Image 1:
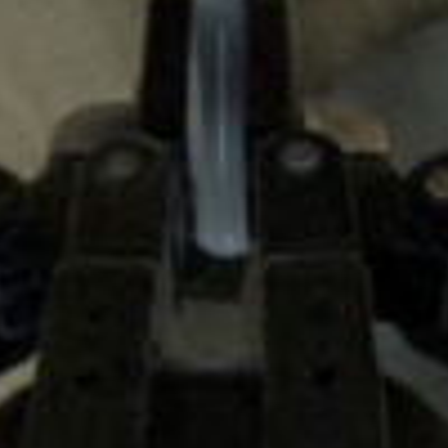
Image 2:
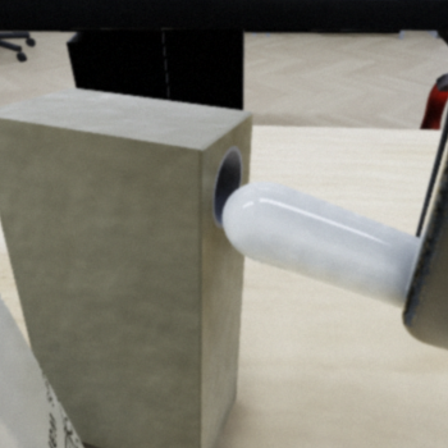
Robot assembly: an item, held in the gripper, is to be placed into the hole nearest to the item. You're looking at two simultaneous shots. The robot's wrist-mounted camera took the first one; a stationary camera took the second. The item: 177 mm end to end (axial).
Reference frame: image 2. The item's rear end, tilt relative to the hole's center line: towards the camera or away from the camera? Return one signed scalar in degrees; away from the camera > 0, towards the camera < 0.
0
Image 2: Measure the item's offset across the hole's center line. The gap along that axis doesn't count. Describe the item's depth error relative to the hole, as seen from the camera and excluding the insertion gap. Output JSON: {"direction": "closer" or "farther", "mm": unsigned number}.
{"direction": "closer", "mm": 8.6}
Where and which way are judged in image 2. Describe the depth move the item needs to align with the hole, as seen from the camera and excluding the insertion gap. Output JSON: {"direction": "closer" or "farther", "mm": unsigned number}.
{"direction": "farther", "mm": 8.6}
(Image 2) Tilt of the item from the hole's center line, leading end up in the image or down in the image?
Up
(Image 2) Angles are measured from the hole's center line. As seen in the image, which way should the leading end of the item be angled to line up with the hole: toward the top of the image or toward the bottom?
bottom
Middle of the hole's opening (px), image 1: (177, 256)
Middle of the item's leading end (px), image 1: (226, 249)
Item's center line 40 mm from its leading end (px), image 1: (222, 49)
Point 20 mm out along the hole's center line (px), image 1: (163, 172)
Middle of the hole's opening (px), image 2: (228, 187)
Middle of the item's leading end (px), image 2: (225, 206)
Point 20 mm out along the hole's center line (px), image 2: (337, 206)
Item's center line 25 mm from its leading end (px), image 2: (375, 260)
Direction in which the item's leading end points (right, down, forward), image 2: [-0.92, -0.33, 0.22]
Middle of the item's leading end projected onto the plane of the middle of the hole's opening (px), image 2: (209, 203)
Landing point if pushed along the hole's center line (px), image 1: (228, 261)
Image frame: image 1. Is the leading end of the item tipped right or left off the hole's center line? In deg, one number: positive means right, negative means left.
-6
